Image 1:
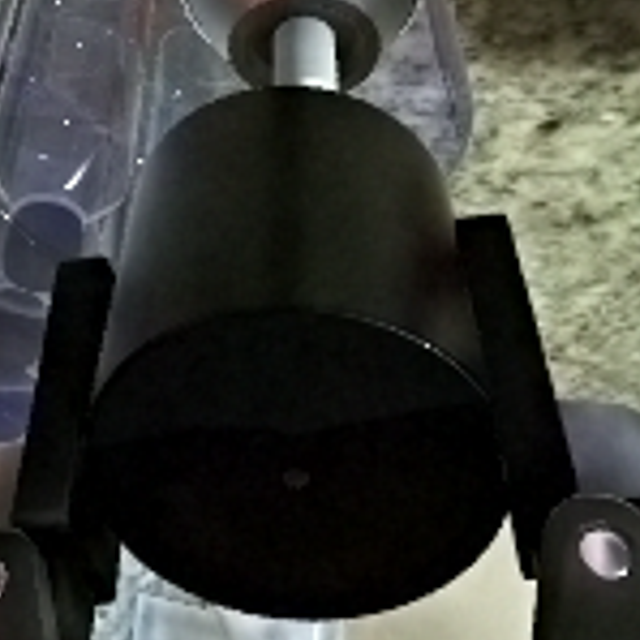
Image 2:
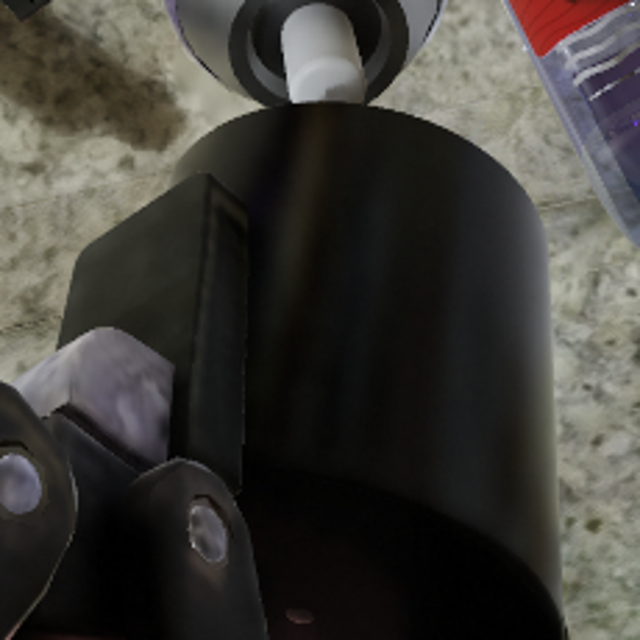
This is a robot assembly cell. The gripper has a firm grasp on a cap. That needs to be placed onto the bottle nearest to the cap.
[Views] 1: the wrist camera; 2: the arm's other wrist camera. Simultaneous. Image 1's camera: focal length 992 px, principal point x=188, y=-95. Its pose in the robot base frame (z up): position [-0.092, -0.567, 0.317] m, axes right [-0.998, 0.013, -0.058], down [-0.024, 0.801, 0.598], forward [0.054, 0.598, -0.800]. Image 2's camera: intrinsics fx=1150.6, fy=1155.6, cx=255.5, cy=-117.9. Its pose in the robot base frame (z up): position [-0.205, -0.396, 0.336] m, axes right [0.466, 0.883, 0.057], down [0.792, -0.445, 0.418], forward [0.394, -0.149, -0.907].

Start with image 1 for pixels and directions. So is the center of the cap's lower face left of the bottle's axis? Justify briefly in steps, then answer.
Leading end at x=290, y=222, bottle at x=306, y=103
Gap along the axis ≈ 27.8 mm
Pushed straight on, it lands at x=286, y=94
Its miss has a component of 19.6 px left
Scale that way ≈ 5.43 px/mm
Offset = 19.6 / 5.43 = 3.6 mm
Answer: Yes

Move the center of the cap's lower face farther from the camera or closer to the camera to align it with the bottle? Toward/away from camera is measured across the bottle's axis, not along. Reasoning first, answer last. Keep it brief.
Image 1: leading end at x=290, y=222, bottle at x=306, y=103
Image 2: leading end at x=349, y=243, bottle at x=328, y=93
Let g be the gap along the axis, d the offset away from image 1's camera, and s the offset to the right in image 1
s ≈ -3.6 mm
In image 1 it looks 18.9 mm out along the axis: 0.74 g + 0.67 d + 0.01 s = 18.9
In image 2 it looks -1.1 mm across the axis (right is positive): 0.93 d - 0.37 s = -1.1
Solving: g = 28.0 mm, d = -2.6 mm
Answer: Farther

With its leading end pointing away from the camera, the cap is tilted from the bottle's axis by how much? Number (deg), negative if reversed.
+16

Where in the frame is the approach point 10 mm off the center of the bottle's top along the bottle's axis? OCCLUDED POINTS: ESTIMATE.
x=308, y=145

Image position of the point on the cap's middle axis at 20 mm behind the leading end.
x=292, y=313

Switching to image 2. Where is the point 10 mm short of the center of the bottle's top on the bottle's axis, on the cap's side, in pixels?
x=336, y=133

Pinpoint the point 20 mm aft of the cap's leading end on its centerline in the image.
x=331, y=378

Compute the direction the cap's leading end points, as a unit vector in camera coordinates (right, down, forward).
[0.17, -0.54, 0.82]

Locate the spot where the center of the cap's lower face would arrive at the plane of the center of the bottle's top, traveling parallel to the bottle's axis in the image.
x=326, y=117
